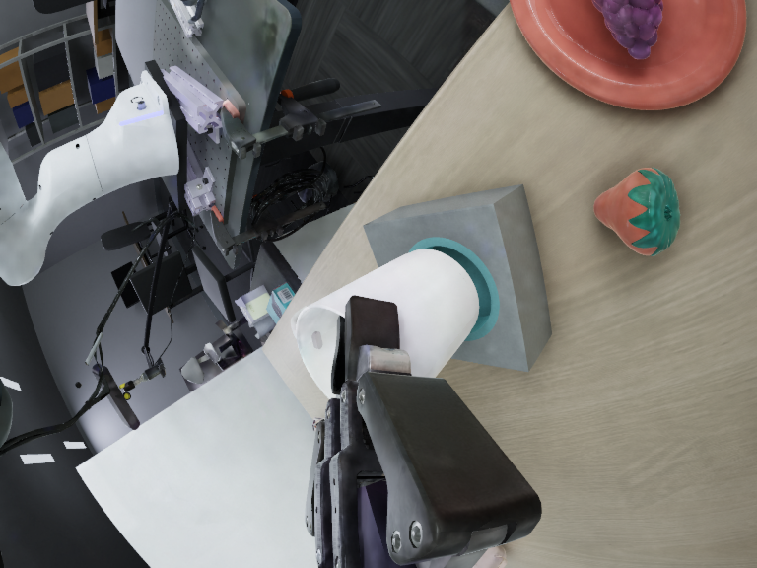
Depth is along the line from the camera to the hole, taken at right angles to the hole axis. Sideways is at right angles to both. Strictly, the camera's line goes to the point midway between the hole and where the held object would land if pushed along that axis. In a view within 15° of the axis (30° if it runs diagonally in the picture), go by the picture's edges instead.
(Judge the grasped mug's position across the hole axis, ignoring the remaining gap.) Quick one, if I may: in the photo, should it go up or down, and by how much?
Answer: Down, 3.8 mm
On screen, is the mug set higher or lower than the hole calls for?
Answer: higher
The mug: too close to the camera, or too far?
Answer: Too close
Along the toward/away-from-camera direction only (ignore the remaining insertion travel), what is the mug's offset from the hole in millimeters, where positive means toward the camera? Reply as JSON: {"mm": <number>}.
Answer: {"mm": 8.0}
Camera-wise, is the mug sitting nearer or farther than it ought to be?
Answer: nearer
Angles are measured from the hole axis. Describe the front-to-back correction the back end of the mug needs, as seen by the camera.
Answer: Leaning away from the camera
